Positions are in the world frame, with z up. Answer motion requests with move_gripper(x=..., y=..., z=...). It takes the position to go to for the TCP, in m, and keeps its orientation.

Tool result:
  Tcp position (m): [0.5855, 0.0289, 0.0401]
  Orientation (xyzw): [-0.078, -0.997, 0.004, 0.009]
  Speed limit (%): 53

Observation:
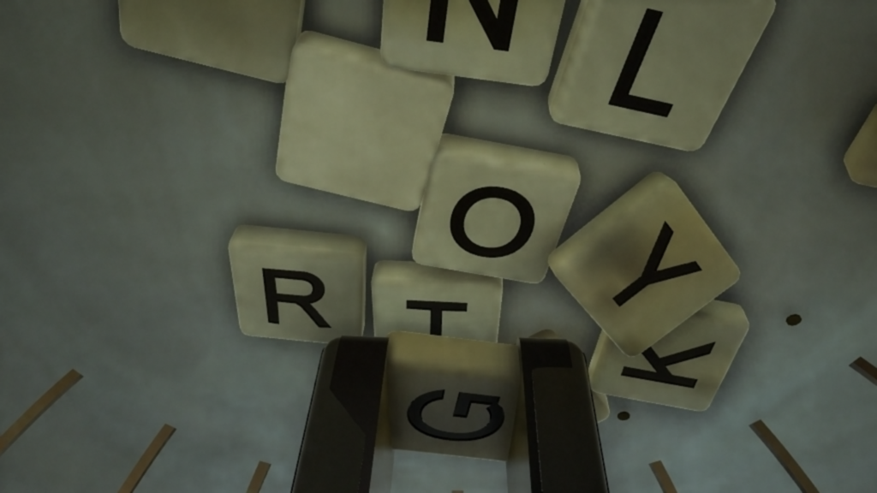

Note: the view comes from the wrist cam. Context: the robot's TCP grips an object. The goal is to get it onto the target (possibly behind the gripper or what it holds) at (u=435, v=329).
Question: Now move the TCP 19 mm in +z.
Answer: move_gripper(x=0.5855, y=0.0289, z=0.0591)
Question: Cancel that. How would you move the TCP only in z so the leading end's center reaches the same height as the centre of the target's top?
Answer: move_gripper(x=0.5855, y=0.0289, z=0.0248)
